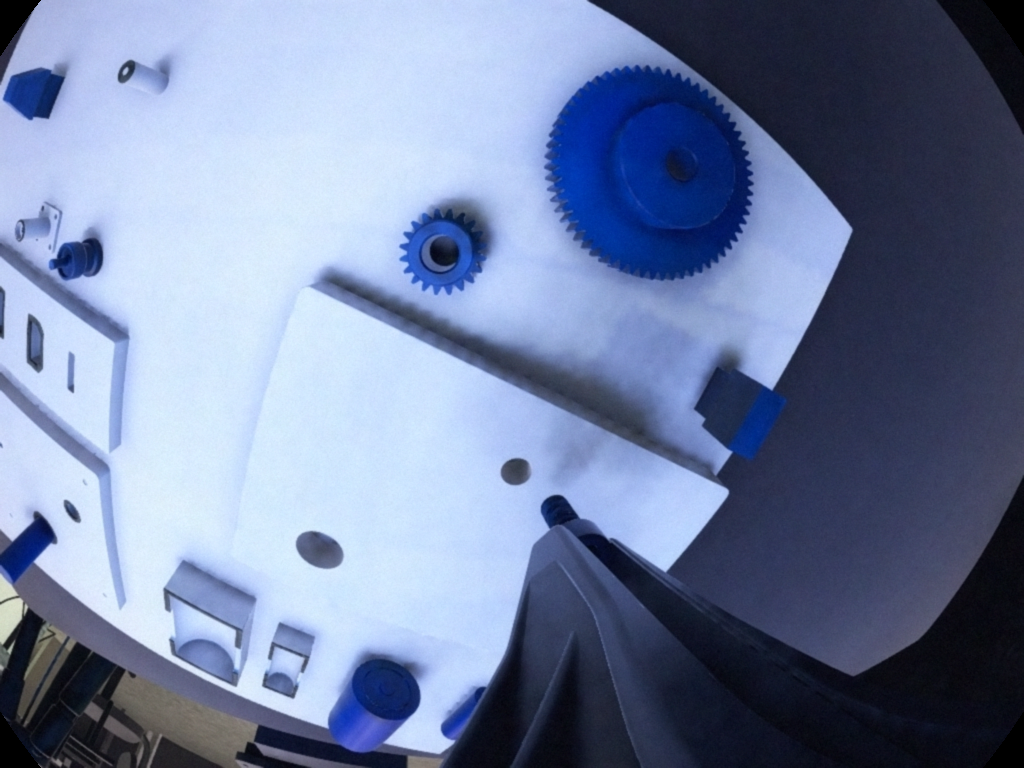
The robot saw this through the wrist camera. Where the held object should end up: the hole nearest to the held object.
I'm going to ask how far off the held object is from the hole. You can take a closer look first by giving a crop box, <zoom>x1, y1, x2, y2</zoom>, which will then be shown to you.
<zoom>490, 420, 620, 550</zoom>
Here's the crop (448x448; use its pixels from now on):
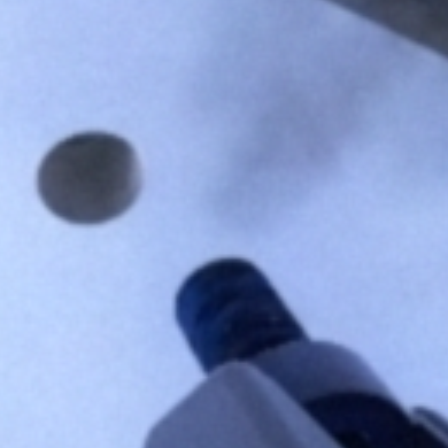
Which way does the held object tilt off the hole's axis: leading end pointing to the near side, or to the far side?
far side
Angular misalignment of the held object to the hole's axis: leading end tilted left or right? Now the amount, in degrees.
left, 6°
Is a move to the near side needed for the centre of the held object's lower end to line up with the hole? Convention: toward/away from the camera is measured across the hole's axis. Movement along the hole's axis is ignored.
yes
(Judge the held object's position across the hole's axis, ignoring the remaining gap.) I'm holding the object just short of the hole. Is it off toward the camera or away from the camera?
It's off away from the camera.
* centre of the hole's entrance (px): (91, 179)
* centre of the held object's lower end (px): (221, 299)
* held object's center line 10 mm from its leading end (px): (255, 354)
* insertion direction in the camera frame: [-0.10, -0.34, 0.94]
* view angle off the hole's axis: 32°
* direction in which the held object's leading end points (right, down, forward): [-0.16, -0.14, 0.98]
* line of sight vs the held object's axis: 29°
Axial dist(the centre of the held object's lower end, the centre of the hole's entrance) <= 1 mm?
no
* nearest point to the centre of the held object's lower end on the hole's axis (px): (105, 245)
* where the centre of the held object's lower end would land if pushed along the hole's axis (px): (199, 232)
